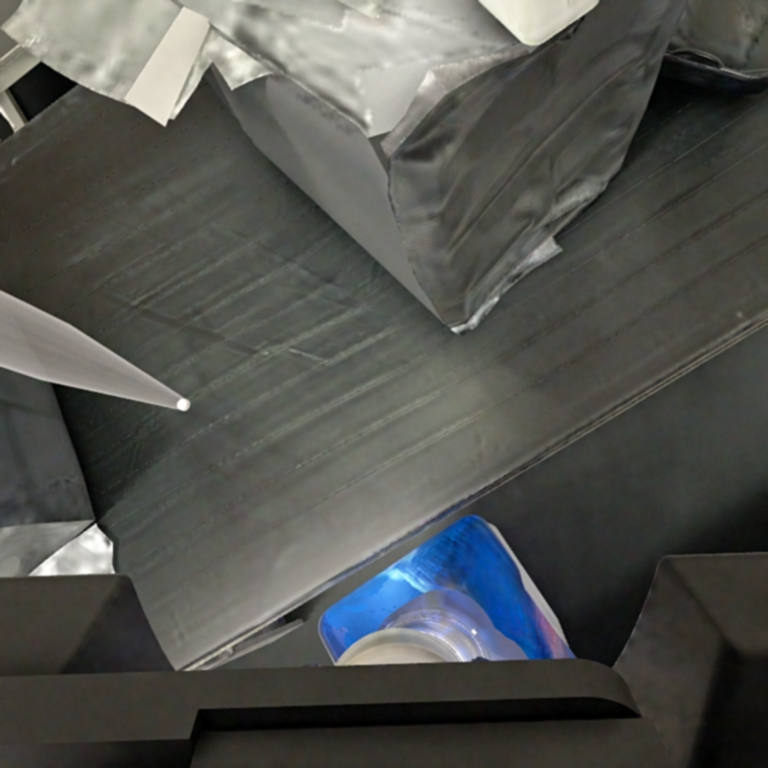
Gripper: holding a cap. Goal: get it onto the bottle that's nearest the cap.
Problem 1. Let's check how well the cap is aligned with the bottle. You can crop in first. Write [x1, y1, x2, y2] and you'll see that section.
[280, 528, 520, 768]
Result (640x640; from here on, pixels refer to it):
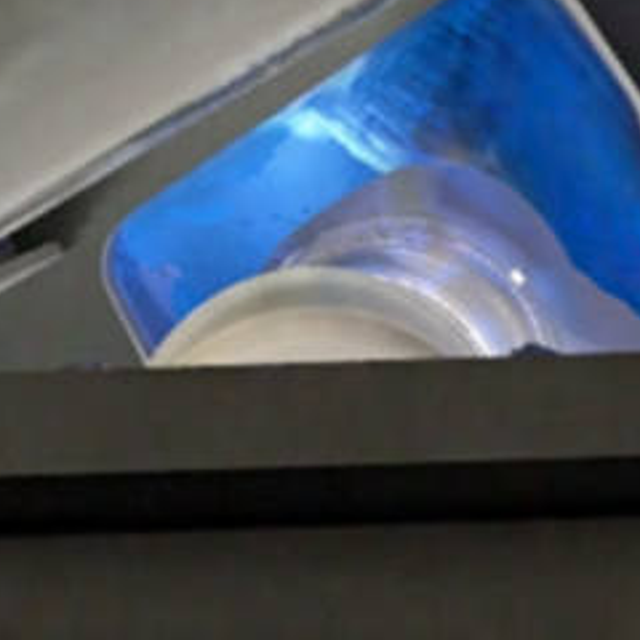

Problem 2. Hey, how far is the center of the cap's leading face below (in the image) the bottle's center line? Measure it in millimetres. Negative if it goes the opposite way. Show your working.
Leading end at (316, 486), bottle at (357, 438)
Gap along the axis ≈ 6.6 mm
Pushed straight on, it lands at (329, 468)
Its miss has a component of 32.0 px down in the image
Scale that way ≈ 10.71 px/mm
Offset = 32.0 / 10.71 = 3.0 mm
Answer: 3.0

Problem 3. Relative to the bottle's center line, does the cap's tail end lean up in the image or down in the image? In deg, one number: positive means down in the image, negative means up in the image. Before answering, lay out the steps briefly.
Leading end at (316, 486)
10 mm back along its center line: (318, 514)
If it were straight, that would be at (295, 517)
The difference has a component of 3.8 px up in the image
At about 11.97 px/mm, that's 3.8 / 11.97 = 0.3 mm
Its tail end leans asin(0.3 / 10) = 2° that way, so its leading end points down in the image
Answer: -2

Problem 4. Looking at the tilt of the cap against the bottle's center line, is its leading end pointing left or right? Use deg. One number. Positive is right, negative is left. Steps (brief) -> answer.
Leading end at (316, 486)
10 mm back along its center line: (318, 514)
If it were straight, that would be at (295, 517)
The difference has a component of 21.6 px right
At about 10.62 px/mm, that's 21.6 / 10.62 = 2.0 mm
Its tail end leans asin(2.0 / 10) = 12° that way, so its leading end points left
Answer: -12
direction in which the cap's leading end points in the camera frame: [0.01, 0.27, 0.96]
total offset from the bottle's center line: 4.3 mm
